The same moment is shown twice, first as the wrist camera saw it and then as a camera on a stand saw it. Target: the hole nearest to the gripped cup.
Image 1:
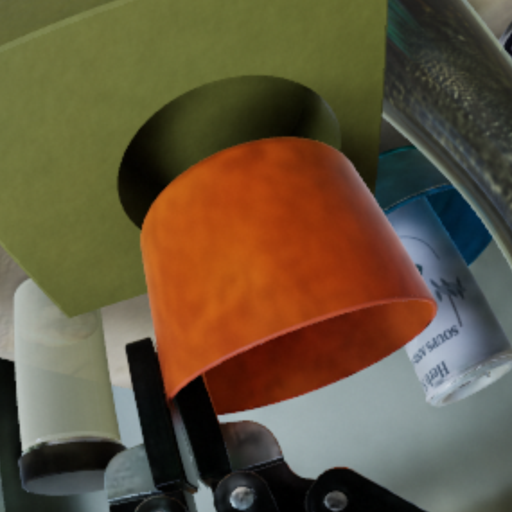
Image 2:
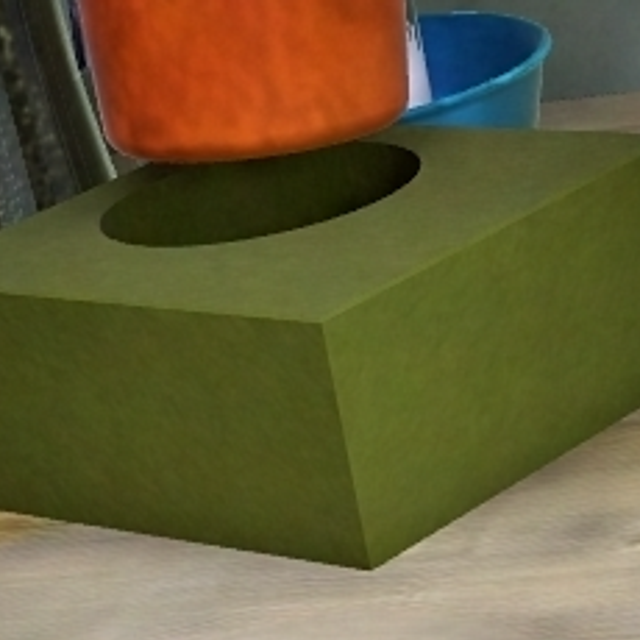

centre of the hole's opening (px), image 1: (234, 173)
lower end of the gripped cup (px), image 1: (247, 207)
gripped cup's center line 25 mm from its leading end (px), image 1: (275, 280)
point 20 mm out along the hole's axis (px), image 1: (254, 222)
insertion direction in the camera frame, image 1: [-0.24, -0.79, 0.57]
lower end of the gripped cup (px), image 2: (259, 136)
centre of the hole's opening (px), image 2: (259, 192)
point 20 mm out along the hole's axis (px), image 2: (241, 103)
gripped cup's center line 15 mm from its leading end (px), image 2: (251, 67)
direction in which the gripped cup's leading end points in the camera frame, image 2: [0.12, 0.96, 0.24]
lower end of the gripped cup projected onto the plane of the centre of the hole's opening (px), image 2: (270, 187)
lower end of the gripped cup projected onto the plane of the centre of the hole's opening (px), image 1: (236, 181)
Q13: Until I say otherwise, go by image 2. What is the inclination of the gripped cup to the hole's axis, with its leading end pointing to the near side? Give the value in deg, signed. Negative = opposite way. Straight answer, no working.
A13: +5
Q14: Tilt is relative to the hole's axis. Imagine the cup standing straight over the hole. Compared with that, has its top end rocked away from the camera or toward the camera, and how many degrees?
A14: Away from the camera, 5 degrees.
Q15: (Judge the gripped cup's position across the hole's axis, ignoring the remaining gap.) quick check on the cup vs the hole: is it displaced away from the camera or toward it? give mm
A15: away from the camera, 3 mm
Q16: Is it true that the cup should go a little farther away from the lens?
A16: No
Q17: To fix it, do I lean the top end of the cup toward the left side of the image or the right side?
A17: Left side
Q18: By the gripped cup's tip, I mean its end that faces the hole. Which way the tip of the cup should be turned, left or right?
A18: It should be turned to the right.
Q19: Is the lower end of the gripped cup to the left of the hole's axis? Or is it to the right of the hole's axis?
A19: right
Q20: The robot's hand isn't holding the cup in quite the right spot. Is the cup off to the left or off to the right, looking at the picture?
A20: It's off to the right.
